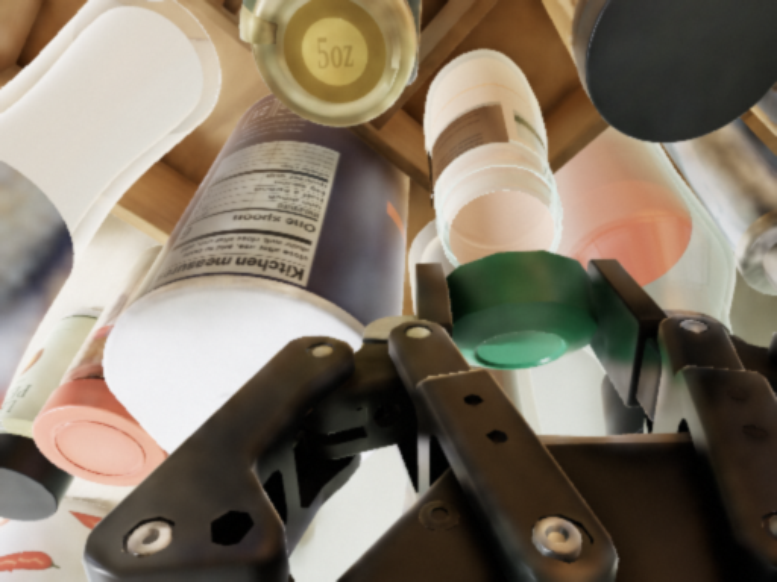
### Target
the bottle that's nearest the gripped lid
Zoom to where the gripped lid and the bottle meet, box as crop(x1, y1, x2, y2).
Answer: crop(370, 190, 670, 490)
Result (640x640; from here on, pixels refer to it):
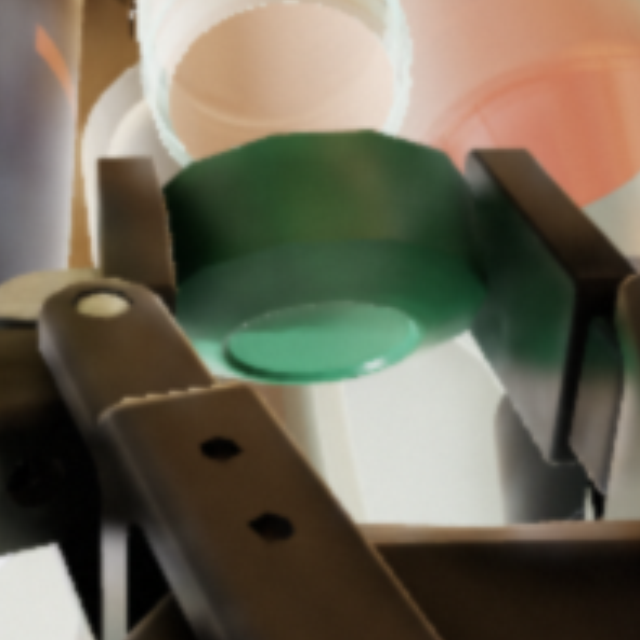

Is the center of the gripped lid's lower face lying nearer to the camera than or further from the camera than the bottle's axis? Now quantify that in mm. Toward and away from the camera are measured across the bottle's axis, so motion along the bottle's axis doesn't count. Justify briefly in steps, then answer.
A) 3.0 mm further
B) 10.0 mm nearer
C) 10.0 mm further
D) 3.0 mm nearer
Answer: Leading end at (301, 217), bottle at (280, 103)
Gap along the axis ≈ 21.2 mm
Pushed straight on, it lands at (285, 120)
Its miss has a component of 17.9 px further from the camera
Scale that way ≈ 5.95 px/mm
Offset = 17.9 / 5.95 = 3.0 mm
Answer: A

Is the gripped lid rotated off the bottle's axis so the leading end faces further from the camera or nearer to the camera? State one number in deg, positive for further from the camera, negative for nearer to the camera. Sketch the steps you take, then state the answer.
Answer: If it were straight, the gripped lid would be seen about 40° from end-on
It's seen about 61° from end-on
Its back end leans 61 - 40 = 21° further from the camera, so its leading end points nearer to the camera
Answer: -21

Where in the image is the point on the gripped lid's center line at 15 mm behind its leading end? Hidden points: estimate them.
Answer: (316, 326)

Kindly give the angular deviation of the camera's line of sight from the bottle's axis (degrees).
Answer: 35 degrees

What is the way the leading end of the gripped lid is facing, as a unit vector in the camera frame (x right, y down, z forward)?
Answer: [-0.02, -0.87, 0.49]
